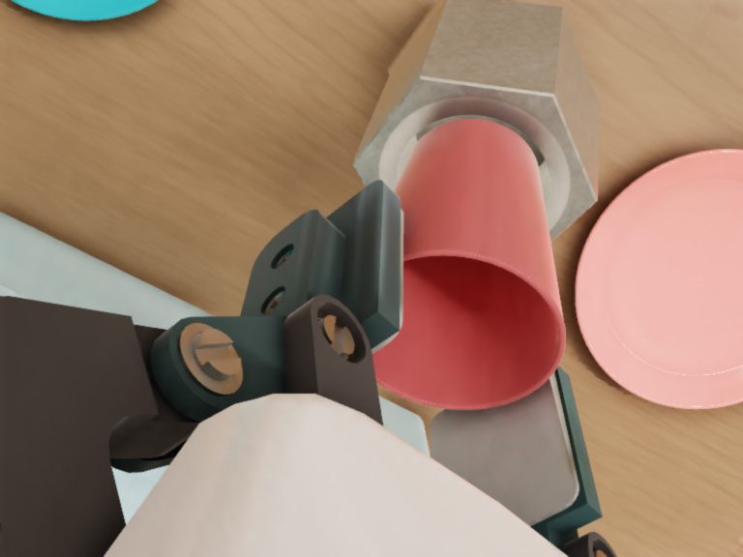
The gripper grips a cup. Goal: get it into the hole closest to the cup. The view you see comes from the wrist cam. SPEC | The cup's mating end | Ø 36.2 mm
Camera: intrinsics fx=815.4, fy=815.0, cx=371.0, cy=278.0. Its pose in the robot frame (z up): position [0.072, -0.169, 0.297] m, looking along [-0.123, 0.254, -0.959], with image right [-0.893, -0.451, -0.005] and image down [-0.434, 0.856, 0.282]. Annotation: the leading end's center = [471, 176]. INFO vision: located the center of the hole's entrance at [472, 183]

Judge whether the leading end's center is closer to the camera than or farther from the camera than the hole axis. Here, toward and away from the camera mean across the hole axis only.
Closer
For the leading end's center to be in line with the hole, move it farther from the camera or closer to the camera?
Farther
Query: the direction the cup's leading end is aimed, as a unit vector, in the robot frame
[0.05, -0.45, -0.89]
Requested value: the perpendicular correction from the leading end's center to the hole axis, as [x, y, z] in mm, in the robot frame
[-2.6, 5.8, -3.0]
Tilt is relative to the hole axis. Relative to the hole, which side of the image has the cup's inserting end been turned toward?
Left
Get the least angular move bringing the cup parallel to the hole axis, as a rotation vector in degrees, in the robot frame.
[-1, 2, -1]
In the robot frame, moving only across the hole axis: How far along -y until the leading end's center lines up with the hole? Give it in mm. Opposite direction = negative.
-5.8
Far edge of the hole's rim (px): [459, 241]
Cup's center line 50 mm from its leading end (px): [452, 325]
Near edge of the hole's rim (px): [486, 116]
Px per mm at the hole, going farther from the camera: 3.4
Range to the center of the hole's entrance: 20.4 cm
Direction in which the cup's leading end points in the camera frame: [0.16, -0.66, 0.74]
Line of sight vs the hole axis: 34.3°
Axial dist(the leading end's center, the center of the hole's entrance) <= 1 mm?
No
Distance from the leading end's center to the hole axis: 7.0 mm
